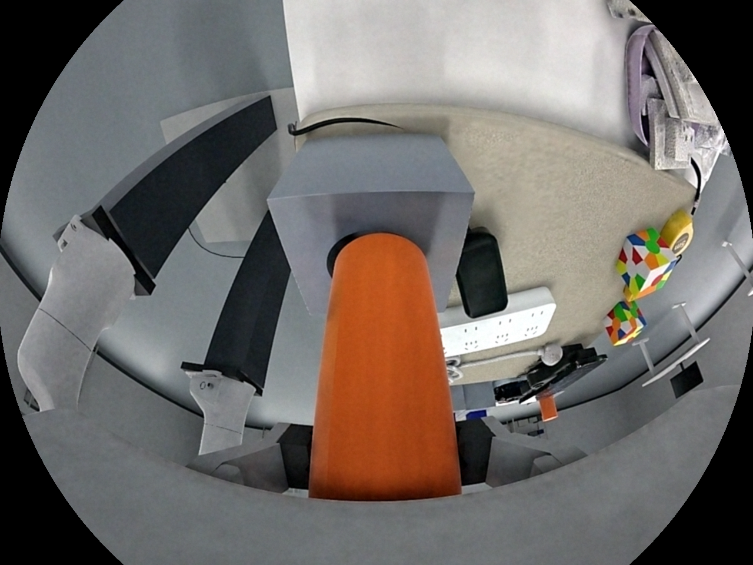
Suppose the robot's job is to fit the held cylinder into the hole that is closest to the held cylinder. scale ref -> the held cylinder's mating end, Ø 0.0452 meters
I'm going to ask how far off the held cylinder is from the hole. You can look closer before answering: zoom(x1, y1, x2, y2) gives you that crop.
zoom(120, 105, 580, 565)
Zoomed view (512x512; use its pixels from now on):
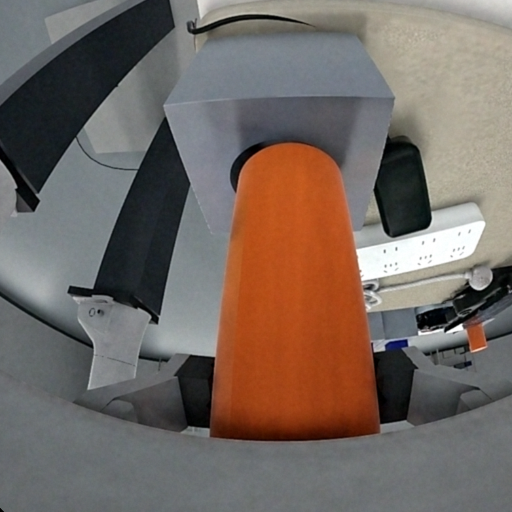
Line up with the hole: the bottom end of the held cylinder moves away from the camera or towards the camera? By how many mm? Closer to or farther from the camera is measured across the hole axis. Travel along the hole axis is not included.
4.4 mm away
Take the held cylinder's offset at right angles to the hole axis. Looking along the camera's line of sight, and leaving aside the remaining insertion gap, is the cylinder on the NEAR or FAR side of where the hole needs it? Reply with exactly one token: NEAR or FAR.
NEAR
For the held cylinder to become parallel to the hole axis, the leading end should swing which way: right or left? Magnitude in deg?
0°
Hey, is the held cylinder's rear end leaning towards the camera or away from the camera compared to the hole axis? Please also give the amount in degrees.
4° towards
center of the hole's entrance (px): [282, 180]
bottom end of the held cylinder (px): [290, 184]
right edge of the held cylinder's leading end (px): [341, 183]
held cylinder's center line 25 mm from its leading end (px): [291, 229]
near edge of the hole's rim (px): [281, 138]
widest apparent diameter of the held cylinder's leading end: 103 px
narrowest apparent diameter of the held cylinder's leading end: 75 px
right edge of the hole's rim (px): [335, 179]
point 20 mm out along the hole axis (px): [282, 214]
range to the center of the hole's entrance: 13.6 cm
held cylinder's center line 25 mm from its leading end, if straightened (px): [291, 231]
